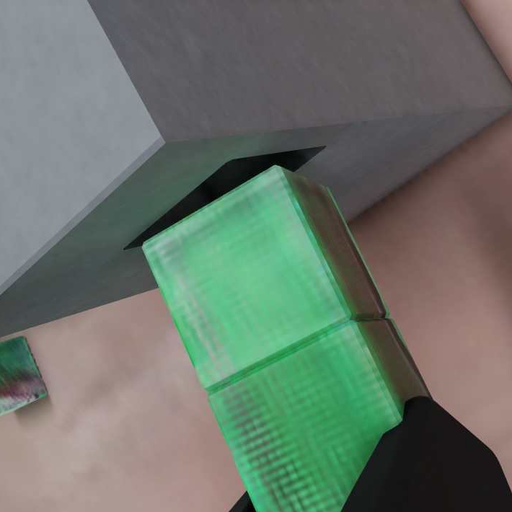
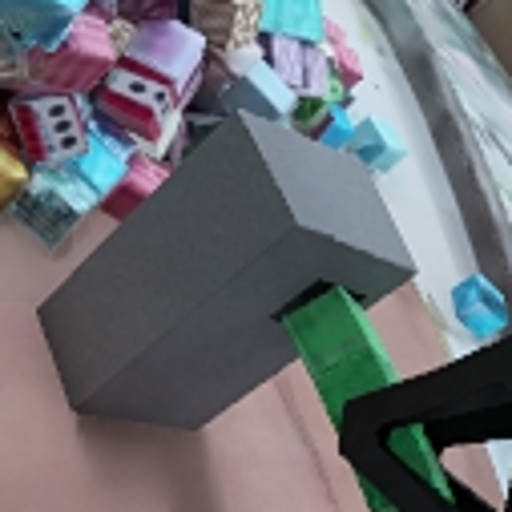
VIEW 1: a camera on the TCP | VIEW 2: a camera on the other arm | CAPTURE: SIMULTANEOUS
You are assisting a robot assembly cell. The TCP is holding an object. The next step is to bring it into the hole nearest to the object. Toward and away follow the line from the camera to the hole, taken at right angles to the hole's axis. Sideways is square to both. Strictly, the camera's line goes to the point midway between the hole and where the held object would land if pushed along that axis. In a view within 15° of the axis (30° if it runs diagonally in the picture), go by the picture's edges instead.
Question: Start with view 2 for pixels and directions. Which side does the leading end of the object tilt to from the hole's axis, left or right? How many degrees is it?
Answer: 4 degrees left

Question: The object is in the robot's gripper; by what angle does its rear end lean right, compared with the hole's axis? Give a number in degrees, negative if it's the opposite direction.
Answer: 4

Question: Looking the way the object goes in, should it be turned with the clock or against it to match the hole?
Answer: Against it

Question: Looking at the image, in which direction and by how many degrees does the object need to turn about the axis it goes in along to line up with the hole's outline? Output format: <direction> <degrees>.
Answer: counterclockwise 19

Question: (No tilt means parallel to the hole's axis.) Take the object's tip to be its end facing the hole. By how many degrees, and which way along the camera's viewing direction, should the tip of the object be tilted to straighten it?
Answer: 4° toward the camera

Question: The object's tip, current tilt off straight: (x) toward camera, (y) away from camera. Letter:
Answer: y

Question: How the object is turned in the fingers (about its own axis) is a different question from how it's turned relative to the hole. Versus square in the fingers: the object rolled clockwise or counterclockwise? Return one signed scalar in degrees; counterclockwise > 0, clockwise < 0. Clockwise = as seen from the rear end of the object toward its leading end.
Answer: -18
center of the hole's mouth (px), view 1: (227,196)
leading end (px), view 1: (238,212)
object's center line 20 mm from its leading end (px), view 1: (304,352)
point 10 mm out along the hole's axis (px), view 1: (263,262)
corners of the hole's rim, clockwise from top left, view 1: (120,250), (229,159), (328,145), (225,225)
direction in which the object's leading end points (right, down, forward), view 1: [-0.42, -0.89, 0.20]
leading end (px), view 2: (324,315)
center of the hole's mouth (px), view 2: (317,307)
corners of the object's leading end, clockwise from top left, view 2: (280,318), (339,284), (366,313), (310,345)
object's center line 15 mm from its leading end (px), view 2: (347,360)
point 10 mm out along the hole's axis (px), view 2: (331,338)
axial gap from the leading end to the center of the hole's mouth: 3 mm
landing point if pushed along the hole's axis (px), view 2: (320,307)
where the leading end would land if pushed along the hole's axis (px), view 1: (228,194)
